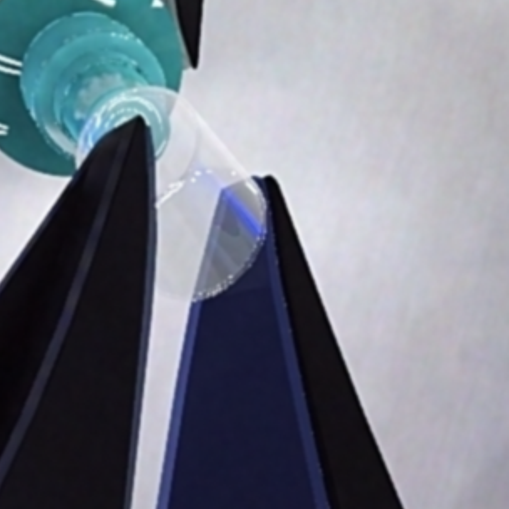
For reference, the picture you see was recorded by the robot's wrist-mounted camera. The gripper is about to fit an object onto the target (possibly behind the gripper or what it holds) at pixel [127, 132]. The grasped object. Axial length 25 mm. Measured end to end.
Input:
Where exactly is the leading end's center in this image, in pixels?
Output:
(139, 147)

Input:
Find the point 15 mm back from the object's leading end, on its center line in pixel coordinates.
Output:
(174, 196)

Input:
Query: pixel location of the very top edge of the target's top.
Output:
(127, 86)

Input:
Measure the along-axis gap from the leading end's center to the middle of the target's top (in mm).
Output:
3.9 mm

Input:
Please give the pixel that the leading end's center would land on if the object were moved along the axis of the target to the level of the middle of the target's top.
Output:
(134, 140)

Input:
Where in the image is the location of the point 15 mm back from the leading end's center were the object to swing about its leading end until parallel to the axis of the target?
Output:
(162, 179)

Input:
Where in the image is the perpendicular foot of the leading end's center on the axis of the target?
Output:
(133, 139)

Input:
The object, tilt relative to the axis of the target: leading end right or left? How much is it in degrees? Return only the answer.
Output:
Left, 6.9°

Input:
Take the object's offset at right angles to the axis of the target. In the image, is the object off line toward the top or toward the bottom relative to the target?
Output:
Toward the bottom

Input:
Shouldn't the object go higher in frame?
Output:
Yes

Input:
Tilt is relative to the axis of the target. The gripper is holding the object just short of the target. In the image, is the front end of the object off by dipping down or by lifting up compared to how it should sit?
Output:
up

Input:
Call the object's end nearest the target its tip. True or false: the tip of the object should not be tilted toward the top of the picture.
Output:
True

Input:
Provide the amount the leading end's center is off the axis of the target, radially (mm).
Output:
1.7 mm
